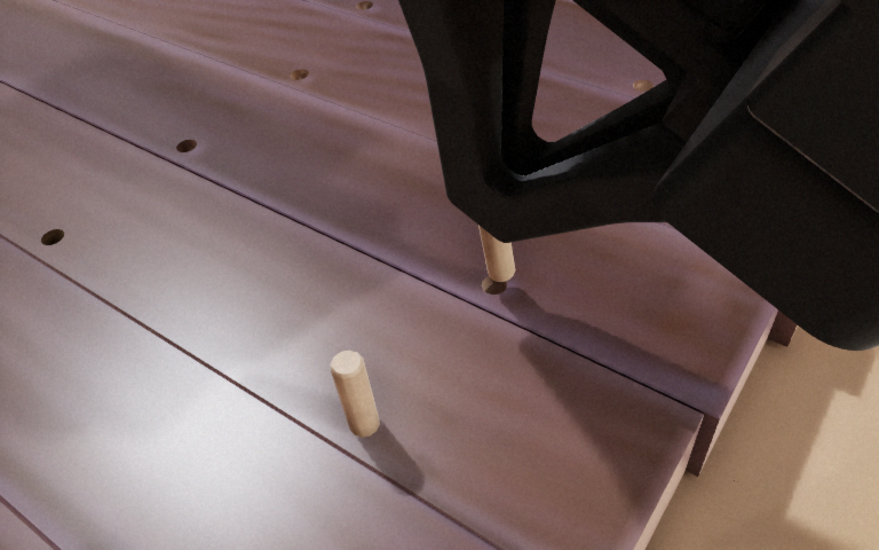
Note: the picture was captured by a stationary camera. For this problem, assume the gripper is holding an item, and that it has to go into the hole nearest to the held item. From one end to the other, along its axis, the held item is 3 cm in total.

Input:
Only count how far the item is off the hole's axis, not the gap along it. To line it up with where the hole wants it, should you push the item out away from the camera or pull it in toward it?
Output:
Push out
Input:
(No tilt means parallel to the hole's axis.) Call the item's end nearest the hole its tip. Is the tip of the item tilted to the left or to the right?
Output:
The tip is tilted to the right.
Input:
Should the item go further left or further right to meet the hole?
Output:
left
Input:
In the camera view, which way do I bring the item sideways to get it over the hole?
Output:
To the left
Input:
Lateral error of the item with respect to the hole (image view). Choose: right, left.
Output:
Right
